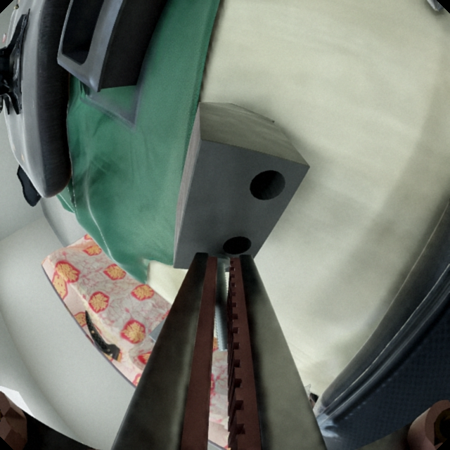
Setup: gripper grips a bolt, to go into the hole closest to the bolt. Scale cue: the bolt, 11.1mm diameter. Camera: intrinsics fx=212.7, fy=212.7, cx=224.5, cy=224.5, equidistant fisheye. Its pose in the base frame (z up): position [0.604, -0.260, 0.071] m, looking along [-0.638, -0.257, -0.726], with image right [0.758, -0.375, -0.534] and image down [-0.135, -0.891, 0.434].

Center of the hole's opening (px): (237, 245)
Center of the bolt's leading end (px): (216, 257)
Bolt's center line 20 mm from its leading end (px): (221, 304)
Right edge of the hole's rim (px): (251, 243)
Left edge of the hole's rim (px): (222, 248)
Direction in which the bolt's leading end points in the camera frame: [-0.11, -0.80, 0.59]
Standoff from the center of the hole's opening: 3.0 mm
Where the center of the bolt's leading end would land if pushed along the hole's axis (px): (215, 251)
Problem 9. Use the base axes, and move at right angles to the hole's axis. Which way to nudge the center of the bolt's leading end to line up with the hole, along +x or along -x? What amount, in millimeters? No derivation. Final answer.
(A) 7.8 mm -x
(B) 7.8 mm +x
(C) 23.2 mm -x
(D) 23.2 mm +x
B
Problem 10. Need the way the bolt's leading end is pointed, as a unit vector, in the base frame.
[-0.35, 0.60, -0.72]
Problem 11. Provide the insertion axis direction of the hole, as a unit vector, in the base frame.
[-0.42, 0.51, -0.75]
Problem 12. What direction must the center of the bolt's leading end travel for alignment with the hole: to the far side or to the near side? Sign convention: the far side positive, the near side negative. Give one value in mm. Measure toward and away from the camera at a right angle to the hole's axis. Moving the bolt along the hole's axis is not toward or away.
-1.7
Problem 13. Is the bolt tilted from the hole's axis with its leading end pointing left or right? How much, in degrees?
1° right
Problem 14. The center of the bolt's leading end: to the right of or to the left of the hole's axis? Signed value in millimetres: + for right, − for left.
-9.2
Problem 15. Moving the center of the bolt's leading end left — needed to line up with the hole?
No
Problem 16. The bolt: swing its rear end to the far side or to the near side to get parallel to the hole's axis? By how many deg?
7° to the near side
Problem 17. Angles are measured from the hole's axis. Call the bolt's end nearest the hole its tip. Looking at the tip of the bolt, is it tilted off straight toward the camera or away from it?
Toward
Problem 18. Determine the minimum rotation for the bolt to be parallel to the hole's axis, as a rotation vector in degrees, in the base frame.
[-5, 3, 4]
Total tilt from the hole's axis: 7°
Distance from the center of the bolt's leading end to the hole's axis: 9.3 mm
